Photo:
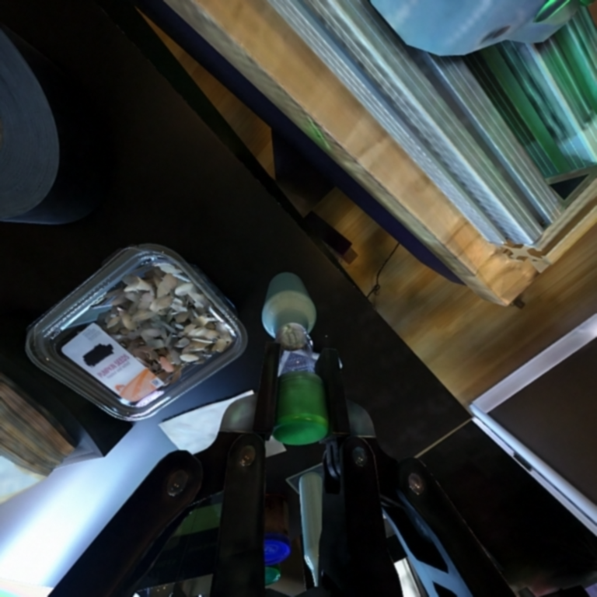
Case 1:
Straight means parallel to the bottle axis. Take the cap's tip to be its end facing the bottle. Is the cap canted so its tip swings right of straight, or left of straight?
Right
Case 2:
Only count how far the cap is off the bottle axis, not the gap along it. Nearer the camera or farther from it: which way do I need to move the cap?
Nearer the camera.
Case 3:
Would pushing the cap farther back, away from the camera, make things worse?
Yes
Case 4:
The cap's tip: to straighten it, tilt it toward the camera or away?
Away, by 14°.
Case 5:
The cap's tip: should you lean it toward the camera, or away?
away
